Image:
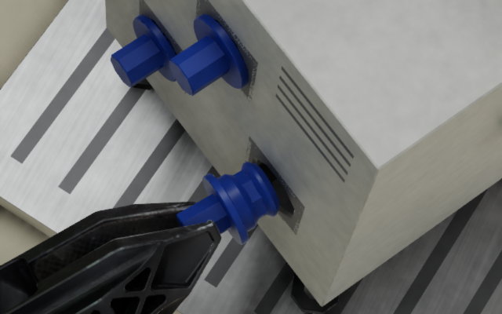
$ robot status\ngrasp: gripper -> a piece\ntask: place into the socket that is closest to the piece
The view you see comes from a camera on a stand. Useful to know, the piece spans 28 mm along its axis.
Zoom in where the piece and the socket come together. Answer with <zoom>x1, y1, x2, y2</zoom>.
<zoom>170, 90, 340, 260</zoom>
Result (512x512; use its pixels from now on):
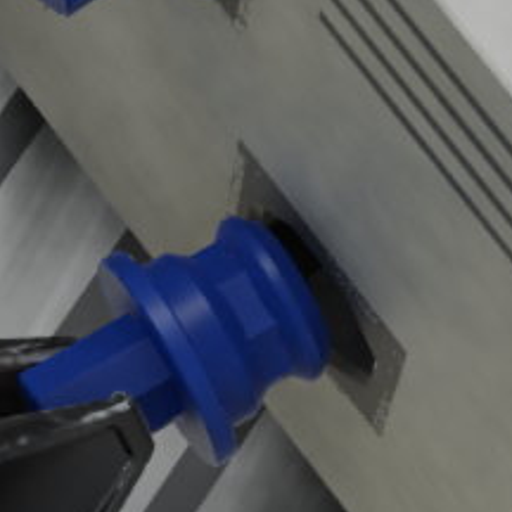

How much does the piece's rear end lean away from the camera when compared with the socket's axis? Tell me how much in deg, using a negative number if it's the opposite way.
5.1

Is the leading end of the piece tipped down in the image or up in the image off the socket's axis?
Down

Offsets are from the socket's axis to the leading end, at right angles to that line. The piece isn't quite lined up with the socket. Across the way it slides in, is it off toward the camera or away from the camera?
toward

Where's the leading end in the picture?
x=292, y=286

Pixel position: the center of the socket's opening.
x=311, y=294

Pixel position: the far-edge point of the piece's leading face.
x=280, y=295

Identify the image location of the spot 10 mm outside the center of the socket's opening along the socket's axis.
x=230, y=350

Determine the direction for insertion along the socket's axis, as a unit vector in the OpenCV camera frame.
[0.80, -0.54, 0.26]

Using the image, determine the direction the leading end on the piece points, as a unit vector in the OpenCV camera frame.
[0.86, -0.49, 0.17]

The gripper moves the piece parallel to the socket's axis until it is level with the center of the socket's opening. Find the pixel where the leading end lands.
x=320, y=267
